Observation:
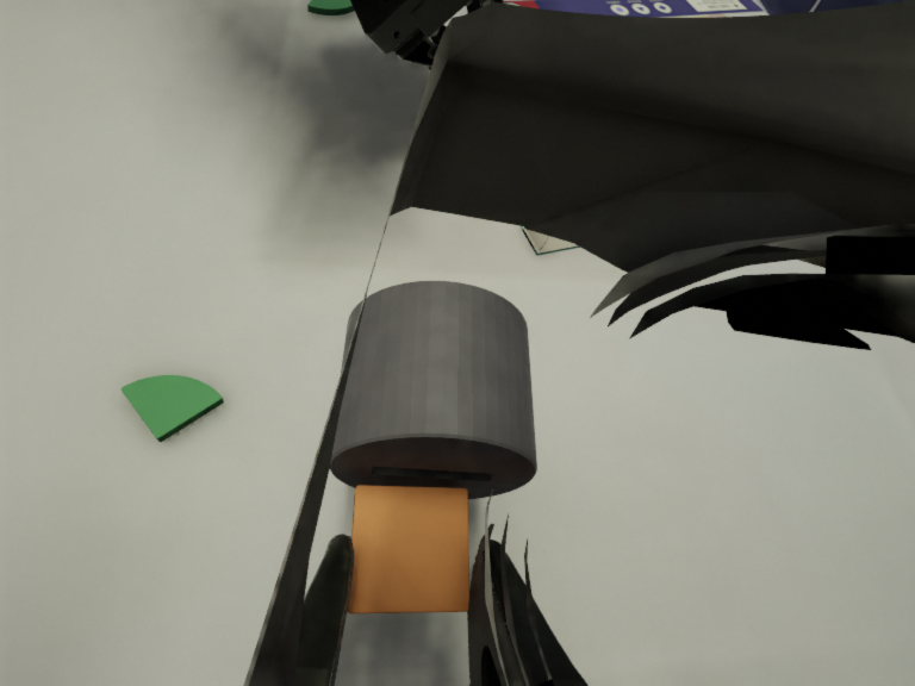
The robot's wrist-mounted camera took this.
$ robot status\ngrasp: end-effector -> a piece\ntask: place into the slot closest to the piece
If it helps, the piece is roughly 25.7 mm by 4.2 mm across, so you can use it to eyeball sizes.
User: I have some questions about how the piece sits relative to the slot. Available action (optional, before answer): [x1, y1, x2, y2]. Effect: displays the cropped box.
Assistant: [260, 390, 520, 650]
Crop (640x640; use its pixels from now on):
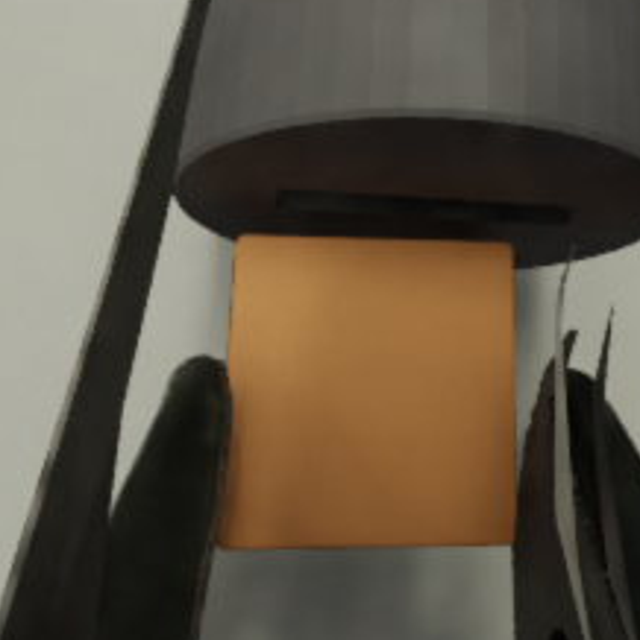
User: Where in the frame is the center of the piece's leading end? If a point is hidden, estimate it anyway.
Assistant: [374, 241]
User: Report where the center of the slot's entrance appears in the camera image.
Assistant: [427, 207]
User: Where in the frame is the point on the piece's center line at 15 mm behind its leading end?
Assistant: [370, 413]
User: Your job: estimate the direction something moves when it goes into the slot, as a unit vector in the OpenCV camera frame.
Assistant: [0.01, -0.86, 0.52]
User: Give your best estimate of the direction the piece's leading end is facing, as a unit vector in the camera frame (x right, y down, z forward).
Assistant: [-0.01, -0.91, 0.42]
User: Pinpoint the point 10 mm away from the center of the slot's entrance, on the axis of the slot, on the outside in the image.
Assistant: [424, 320]
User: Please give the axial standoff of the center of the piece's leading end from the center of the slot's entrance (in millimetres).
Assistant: 1.8
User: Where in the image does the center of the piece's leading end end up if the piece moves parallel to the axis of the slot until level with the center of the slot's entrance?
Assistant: [375, 223]
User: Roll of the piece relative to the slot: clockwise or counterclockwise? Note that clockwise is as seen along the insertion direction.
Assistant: clockwise
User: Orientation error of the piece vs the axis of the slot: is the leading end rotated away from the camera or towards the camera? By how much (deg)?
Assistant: 6° towards
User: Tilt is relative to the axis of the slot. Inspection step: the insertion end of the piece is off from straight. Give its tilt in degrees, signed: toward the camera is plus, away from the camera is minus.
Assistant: 6°
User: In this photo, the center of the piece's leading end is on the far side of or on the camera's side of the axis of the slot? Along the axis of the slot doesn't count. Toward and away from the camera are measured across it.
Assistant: far side
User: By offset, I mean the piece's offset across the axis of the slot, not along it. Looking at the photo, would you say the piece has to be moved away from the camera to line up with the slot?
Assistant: No
